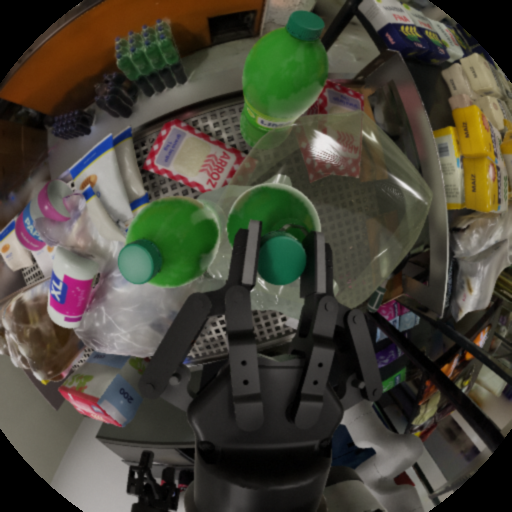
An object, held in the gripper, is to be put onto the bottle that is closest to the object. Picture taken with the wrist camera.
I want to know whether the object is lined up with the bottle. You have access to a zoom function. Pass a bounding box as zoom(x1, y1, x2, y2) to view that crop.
zoom(220, 210, 330, 320)
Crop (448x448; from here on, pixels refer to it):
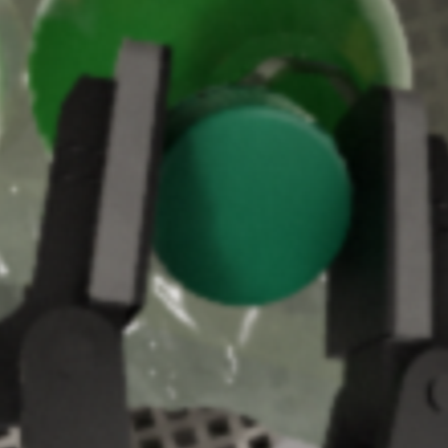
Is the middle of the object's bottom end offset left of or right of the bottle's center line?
left
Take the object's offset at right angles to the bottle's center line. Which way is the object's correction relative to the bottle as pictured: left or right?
Right
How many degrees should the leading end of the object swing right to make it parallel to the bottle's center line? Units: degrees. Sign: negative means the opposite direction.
-1
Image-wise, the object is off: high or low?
Low
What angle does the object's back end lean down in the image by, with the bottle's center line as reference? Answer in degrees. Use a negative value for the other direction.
2
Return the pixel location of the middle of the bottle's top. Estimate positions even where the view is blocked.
(307, 138)
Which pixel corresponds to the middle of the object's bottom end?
(233, 181)
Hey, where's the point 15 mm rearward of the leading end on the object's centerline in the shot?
(250, 208)
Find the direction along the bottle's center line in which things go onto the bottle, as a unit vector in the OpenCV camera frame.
[-0.09, -0.23, 0.97]
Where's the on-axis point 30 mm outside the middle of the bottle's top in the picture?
(366, 179)
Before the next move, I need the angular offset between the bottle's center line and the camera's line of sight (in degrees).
19°
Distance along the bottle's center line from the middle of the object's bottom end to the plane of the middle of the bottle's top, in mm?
4.9 mm
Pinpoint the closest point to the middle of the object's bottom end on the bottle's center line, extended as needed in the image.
(315, 143)
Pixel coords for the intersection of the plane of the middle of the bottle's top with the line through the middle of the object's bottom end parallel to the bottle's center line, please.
(227, 174)
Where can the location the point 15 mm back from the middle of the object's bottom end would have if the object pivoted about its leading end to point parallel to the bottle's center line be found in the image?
(252, 205)
